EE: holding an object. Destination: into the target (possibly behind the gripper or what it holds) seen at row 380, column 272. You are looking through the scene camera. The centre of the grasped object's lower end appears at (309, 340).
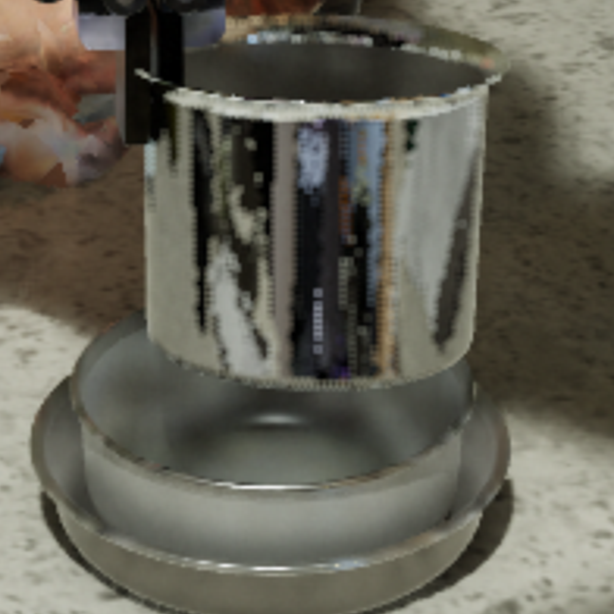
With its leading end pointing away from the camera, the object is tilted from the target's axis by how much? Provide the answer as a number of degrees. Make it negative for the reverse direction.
-11
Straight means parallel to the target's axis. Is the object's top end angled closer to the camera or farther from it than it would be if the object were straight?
It's angled farther from the camera.
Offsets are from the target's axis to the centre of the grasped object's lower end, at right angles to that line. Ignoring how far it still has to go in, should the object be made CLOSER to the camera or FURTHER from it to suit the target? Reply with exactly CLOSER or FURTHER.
CLOSER
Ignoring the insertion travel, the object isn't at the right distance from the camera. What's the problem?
It's too far from the camera.
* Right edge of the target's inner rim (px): (466, 383)
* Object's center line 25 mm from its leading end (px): (311, 253)
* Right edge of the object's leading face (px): (469, 344)
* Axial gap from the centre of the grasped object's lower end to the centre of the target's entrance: 9.8 mm
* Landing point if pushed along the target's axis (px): (309, 372)
